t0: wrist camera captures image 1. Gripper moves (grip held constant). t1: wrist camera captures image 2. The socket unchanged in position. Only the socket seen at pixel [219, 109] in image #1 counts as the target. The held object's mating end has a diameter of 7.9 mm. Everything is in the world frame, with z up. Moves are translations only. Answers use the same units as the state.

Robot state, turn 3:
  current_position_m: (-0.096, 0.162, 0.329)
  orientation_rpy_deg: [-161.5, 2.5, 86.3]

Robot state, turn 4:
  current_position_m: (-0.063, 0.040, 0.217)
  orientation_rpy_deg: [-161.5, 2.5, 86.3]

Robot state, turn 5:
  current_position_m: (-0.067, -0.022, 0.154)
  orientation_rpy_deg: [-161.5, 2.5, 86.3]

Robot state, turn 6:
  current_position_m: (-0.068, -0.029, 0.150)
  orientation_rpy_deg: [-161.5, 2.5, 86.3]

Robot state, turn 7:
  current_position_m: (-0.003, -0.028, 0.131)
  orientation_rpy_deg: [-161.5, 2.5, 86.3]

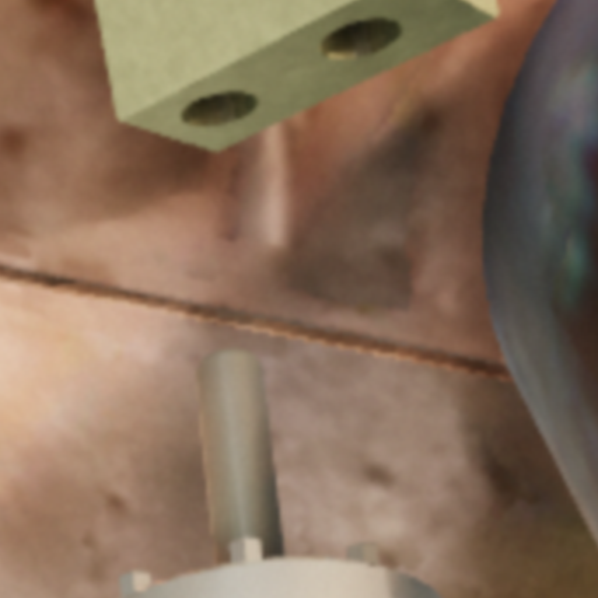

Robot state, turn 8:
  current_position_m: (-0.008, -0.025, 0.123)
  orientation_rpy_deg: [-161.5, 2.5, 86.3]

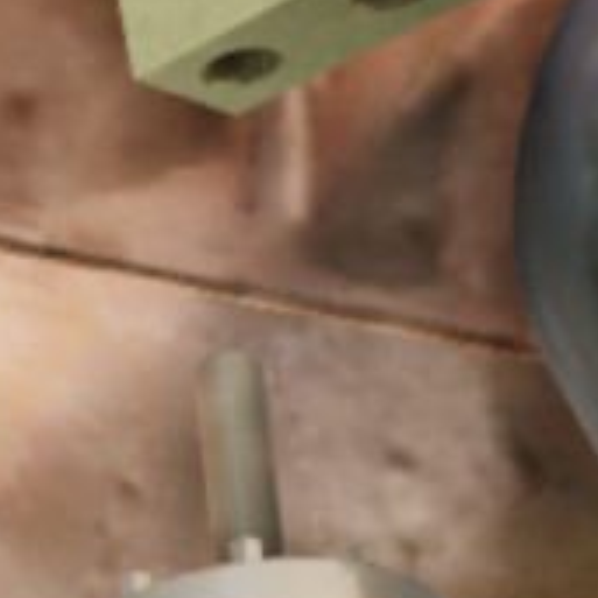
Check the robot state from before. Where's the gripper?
(-0.008, -0.025, 0.123)
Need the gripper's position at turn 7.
(-0.003, -0.028, 0.131)
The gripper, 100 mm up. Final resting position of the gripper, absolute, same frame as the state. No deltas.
(-0.008, -0.025, 0.223)
